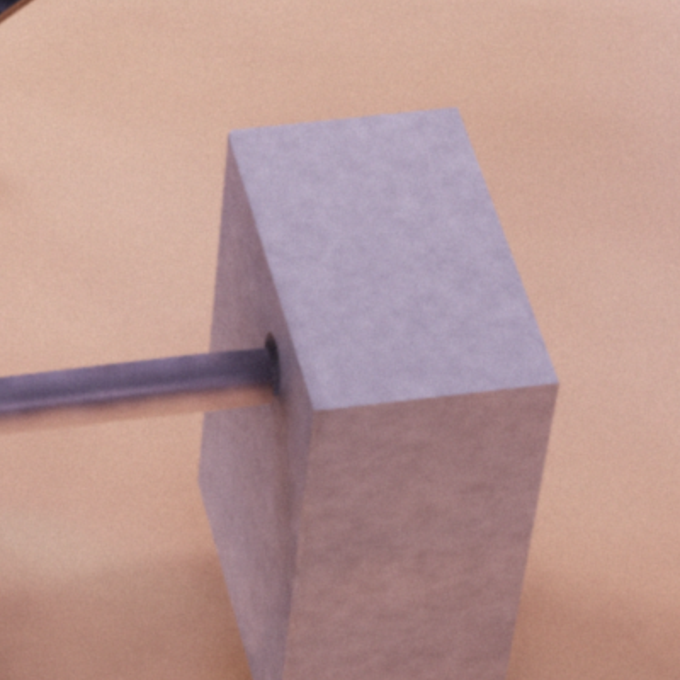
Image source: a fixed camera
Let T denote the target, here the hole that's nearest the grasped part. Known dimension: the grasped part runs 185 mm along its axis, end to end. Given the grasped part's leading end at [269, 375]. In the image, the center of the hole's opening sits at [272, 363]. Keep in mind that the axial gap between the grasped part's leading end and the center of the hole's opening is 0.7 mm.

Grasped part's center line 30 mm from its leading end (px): [53, 398]
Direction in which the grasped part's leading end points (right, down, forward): [0.99, -0.11, 0.07]
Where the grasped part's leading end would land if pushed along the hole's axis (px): [274, 375]

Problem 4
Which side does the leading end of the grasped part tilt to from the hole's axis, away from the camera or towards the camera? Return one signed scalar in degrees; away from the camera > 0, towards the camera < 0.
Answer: -4.8

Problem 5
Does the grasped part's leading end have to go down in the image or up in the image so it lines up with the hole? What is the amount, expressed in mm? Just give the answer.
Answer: Up, 1.6 mm

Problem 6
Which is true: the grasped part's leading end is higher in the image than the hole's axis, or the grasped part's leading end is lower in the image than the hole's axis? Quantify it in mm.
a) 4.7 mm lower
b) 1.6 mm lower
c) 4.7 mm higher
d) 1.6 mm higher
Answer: b
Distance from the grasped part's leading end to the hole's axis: 1.6 mm
